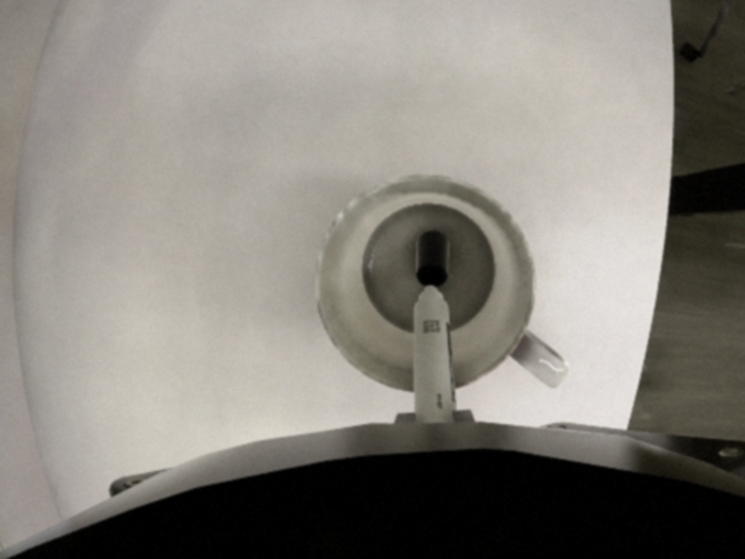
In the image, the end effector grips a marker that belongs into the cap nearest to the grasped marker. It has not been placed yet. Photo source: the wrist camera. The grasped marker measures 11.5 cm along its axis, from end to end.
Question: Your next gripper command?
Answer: Swing the marker's rear end 3.2° to the left, pivoting on its leading end. Then push it straight in.
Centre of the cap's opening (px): (431, 276)
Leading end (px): (431, 283)
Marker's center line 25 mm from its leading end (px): (432, 316)
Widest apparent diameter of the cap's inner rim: 25 px
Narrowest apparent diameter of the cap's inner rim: 19 px
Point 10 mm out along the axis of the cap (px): (431, 287)
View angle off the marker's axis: 39.5°
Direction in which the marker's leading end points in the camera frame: [-0.05, -0.64, 0.77]
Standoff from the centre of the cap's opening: 6.4 mm
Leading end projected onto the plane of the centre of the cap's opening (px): (431, 275)
